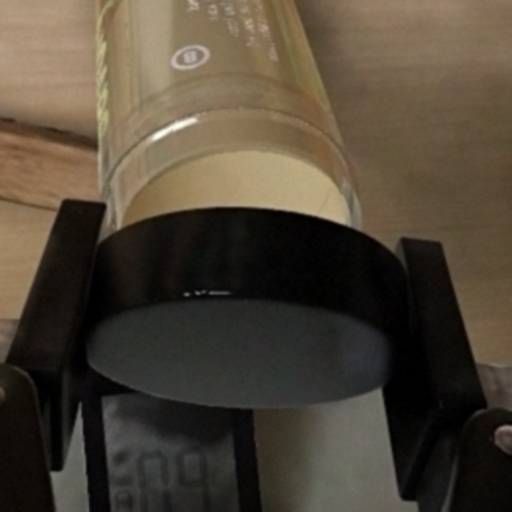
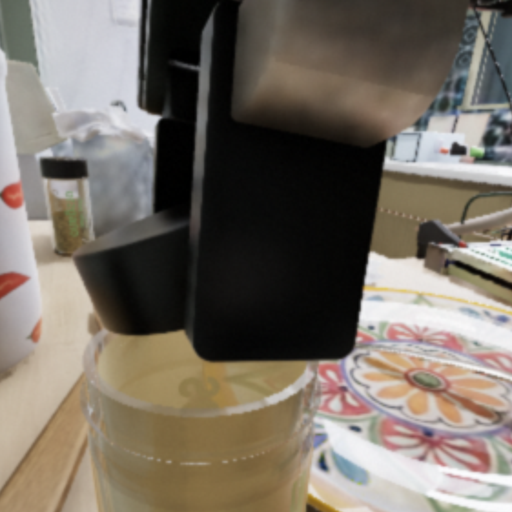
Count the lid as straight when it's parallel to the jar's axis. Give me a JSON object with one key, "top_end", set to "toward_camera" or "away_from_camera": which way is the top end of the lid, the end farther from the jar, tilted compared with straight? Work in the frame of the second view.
{"top_end": "away_from_camera"}
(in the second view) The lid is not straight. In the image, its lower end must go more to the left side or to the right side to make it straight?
left
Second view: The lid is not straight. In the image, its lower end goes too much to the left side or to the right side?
right
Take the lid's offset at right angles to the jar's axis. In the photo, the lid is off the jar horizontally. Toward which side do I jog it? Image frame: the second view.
The left side
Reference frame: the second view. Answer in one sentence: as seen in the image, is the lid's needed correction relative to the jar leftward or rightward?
Its needed correction is leftward.
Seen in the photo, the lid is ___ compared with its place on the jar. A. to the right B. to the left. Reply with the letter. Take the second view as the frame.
A
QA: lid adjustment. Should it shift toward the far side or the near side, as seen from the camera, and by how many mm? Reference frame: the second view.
Near side, 2 mm
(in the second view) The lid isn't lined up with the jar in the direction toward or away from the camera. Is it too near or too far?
Too far
